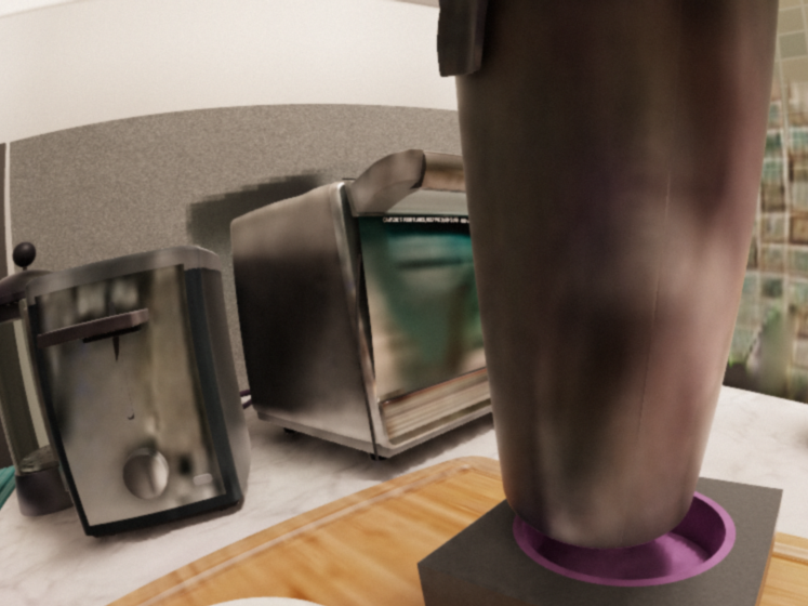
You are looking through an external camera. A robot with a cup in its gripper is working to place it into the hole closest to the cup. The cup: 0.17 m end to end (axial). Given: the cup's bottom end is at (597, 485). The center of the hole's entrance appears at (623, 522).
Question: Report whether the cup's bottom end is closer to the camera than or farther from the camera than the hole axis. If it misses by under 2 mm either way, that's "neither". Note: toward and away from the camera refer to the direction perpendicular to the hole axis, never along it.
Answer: farther

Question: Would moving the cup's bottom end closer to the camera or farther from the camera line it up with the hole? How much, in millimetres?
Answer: 10.9 mm closer

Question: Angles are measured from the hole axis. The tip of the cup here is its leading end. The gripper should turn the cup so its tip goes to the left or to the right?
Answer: So the tip goes to the right.

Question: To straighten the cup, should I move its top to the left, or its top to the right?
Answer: Top to the left

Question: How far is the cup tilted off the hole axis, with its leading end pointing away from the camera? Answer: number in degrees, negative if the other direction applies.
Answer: +14
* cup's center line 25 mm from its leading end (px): (601, 431)
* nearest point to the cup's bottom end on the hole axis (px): (624, 498)
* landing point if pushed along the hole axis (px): (597, 508)
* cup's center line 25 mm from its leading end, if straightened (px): (597, 423)
